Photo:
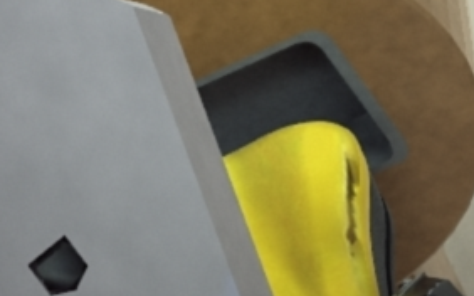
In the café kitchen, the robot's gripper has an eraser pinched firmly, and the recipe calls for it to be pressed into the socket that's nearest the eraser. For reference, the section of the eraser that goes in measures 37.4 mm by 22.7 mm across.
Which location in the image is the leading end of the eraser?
(231, 182)
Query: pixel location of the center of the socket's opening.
(229, 152)
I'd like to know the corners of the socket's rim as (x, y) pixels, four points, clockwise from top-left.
(59, 150), (315, 34), (398, 155), (148, 264)
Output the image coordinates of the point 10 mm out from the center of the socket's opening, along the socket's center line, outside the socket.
(232, 202)
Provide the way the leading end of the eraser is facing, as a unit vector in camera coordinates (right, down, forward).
[-0.20, -0.80, 0.57]
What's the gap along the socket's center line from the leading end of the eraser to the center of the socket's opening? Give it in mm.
6 mm
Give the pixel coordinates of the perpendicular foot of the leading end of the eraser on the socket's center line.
(231, 182)
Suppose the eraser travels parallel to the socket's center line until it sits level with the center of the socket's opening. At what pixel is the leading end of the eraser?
(229, 152)
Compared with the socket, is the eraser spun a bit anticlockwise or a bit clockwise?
clockwise
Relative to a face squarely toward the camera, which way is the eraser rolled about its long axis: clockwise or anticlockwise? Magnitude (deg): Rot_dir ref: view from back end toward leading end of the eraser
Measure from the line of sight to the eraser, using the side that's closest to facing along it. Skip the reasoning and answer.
7 degrees anticlockwise
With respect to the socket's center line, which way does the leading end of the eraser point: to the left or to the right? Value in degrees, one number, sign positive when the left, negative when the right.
9
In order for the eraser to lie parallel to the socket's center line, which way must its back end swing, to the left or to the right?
left
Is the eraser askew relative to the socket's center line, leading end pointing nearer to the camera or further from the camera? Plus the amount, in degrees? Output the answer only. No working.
17 degrees nearer
